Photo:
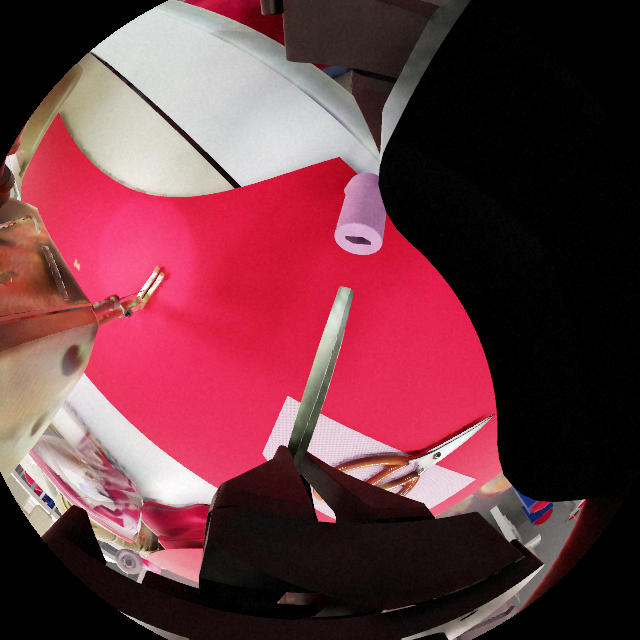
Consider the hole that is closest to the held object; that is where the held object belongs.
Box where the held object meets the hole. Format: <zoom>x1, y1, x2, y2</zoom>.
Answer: <zoom>240, 220, 410, 390</zoom>
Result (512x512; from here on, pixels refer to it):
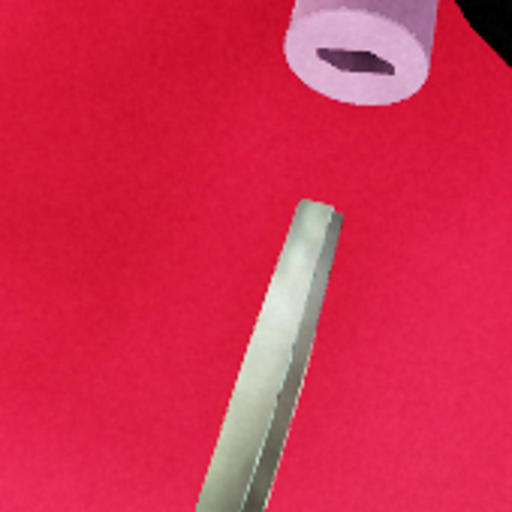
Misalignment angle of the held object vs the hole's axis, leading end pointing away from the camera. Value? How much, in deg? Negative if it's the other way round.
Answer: -15
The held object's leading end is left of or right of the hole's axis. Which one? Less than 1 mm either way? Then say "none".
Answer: none
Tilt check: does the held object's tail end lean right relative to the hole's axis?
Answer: no
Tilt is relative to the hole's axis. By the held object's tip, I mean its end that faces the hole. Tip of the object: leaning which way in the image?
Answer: Right
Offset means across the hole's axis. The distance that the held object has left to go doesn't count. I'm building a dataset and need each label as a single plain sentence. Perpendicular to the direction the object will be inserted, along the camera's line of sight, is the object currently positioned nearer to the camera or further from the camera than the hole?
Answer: It is positioned further from the camera.
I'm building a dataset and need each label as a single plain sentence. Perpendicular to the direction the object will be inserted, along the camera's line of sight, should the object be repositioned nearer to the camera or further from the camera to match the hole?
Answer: It should be repositioned nearer to the camera.
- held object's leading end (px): (323, 204)
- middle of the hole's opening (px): (355, 61)
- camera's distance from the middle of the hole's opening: 11.7 cm
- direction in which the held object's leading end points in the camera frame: [0.29, -0.95, 0.07]
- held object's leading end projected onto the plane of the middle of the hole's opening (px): (350, 80)
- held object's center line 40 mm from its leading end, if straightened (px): (259, 473)
